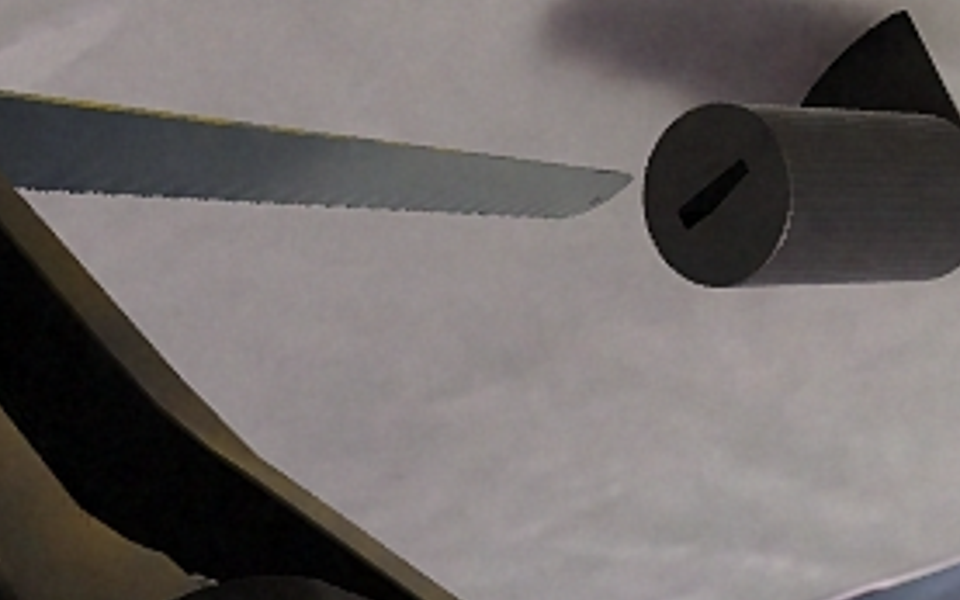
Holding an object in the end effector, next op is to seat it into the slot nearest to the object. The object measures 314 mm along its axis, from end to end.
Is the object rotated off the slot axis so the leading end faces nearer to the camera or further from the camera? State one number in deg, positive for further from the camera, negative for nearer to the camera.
22.0
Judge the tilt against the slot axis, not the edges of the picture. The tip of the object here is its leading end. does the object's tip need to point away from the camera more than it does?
no
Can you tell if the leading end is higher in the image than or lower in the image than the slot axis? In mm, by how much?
Lower, 0.6 mm
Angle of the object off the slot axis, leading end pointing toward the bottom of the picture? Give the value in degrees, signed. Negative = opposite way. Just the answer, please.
1.3
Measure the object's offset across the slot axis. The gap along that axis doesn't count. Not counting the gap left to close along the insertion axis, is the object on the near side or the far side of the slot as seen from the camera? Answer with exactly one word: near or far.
near
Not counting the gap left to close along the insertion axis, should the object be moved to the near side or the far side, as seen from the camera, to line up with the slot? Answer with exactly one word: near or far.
far
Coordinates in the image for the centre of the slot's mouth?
[714, 195]
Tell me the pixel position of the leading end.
[608, 197]
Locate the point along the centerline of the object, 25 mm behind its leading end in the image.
[553, 192]
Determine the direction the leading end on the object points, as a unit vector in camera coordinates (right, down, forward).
[0.35, -0.01, 0.94]
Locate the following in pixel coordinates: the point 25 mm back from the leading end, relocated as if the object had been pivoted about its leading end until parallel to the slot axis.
[491, 196]
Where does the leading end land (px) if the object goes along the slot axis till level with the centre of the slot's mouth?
[729, 199]
